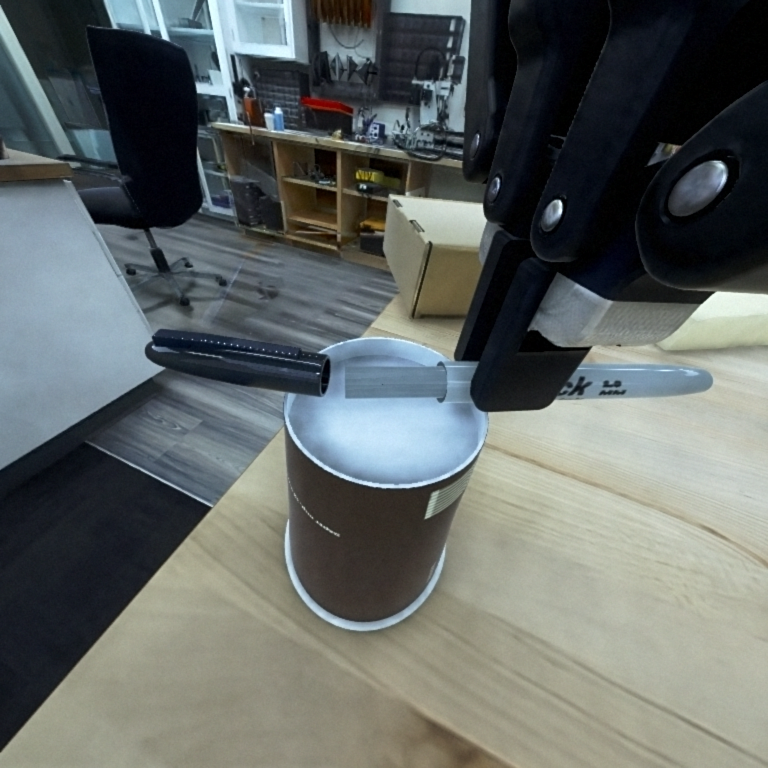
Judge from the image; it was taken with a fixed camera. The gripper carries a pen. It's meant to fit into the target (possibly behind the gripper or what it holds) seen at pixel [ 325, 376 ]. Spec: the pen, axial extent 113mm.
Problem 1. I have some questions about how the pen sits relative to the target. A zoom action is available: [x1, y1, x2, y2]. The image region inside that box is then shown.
[290, 290, 450, 450]
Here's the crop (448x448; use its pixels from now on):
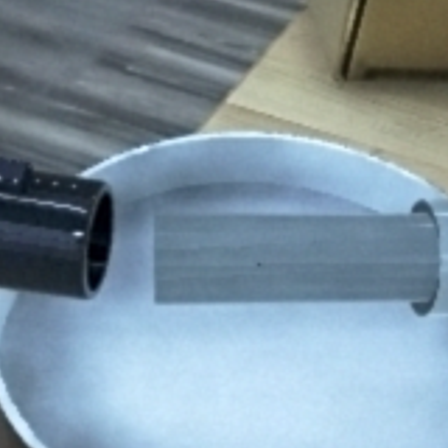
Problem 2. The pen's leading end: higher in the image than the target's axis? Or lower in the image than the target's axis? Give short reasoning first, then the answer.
Leading end at (154, 259), target at (100, 241)
Gap along the axis ≈ 6.3 mm
Pushed straight in, it lands at (90, 249)
Its miss has a component of 9.6 px toward the bottom of the picture
Scale that way ≈ 10.05 px/mm
Offset = 9.6 / 10.05 = 1.0 mm
=> lower
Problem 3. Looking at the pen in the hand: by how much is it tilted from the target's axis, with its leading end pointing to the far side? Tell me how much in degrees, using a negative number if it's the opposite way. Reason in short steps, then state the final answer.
If it were straight, the pen would be seen about 81° from end-on
It's seen about 89° from end-on
Its tail end leans 89 - 81 = 8° to the far side, so its leading end points to the near side
=> -8
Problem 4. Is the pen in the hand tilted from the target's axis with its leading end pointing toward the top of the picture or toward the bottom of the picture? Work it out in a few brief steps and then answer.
Leading end at (154, 259)
20 mm back along its center line: (356, 258)
If it were straight, that would be at (358, 289)
The difference has a component of 31.1 px toward the top of the picture
At about 10.15 px/mm, that's 31.1 / 10.15 = 3.1 mm
Its tail end leans asin(3.1 / 20) = 9° that way, so its leading end points toward the bottom of the picture
=> down
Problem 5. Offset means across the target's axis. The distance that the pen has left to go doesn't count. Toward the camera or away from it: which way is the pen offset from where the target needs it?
Toward
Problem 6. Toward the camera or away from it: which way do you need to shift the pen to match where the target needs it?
Away
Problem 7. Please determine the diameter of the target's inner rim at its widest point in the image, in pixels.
101 px
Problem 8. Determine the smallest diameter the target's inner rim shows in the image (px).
23 px
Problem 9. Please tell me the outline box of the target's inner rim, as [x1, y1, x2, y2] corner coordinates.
[86, 191, 113, 291]
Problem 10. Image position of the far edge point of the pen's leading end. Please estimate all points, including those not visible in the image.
(155, 260)
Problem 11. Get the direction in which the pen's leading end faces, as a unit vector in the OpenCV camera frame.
[-0.99, 0.01, -0.12]
